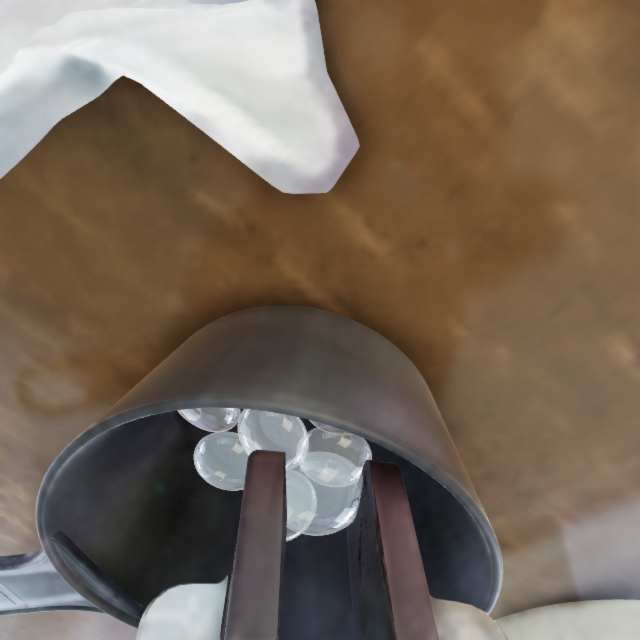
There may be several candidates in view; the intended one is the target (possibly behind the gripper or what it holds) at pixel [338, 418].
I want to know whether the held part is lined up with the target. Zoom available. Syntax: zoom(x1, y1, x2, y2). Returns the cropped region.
zoom(230, 360, 400, 530)
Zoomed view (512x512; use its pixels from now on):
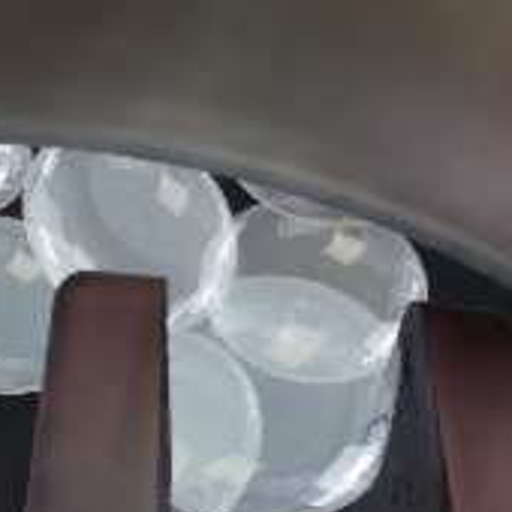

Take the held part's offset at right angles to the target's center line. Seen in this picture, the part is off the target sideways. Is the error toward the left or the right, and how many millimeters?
Toward the left, 2.4 mm

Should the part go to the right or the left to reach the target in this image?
The right

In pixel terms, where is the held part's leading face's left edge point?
(127, 356)

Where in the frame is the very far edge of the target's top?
(318, 228)

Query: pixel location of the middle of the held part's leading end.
(262, 364)

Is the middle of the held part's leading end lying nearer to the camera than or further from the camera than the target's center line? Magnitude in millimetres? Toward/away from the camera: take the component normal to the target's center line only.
0.8 mm further

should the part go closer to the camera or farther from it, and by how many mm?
closer to the camera, 0.8 mm

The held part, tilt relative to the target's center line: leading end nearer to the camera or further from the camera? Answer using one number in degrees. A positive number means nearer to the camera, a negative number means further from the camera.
-8.1

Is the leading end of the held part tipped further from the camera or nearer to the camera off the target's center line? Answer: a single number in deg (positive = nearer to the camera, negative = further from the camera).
-8.1

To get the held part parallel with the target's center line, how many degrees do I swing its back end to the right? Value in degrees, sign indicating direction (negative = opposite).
-9.0

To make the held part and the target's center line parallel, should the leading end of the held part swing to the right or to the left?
right

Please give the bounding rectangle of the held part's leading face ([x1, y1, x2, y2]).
[127, 260, 396, 460]

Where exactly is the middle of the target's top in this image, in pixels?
(326, 176)
